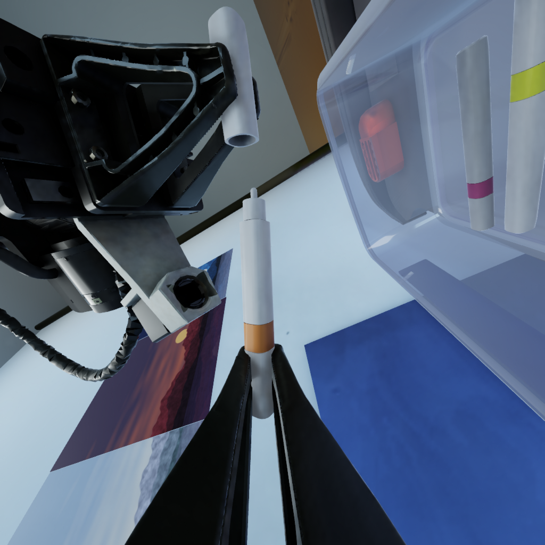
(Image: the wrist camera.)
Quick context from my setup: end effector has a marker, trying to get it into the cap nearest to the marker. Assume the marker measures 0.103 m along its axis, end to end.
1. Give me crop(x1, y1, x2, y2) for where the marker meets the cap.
crop(170, 100, 370, 300)
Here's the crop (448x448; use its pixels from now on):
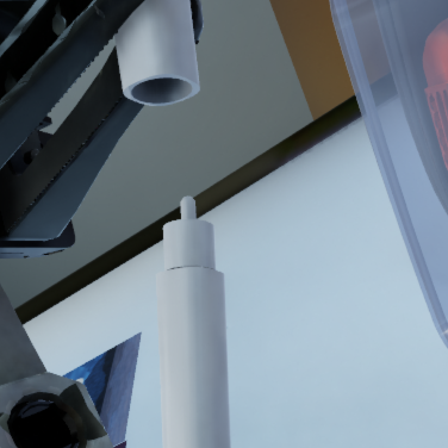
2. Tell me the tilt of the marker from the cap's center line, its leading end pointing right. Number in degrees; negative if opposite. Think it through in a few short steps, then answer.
Leading end at (187, 196)
30 mm back along its center line: (193, 346)
If it were straight, that would be at (206, 343)
The difference has a component of 12.9 px left
At about 4.75 px/mm, that's 12.9 / 4.75 = 2.7 mm
Its back end leans asin(2.7 / 30) = 5° that way, so its leading end points right
Answer: 5
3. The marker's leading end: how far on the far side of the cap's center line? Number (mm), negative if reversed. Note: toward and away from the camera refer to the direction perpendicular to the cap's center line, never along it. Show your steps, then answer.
Leading end at (187, 196), cap at (162, 91)
Gap along the axis ≈ 17.3 mm
Pushed straight in, it lands at (175, 99)
Its miss has a component of 9.8 px away from the camera
Scale that way ≈ 2.16 px/mm
Offset = 9.8 / 2.16 = 4.5 mm
Answer: 4.5
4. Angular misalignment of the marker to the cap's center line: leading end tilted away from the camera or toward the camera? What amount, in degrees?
Away, 12 degrees
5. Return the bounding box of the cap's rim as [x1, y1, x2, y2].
[131, 77, 192, 103]
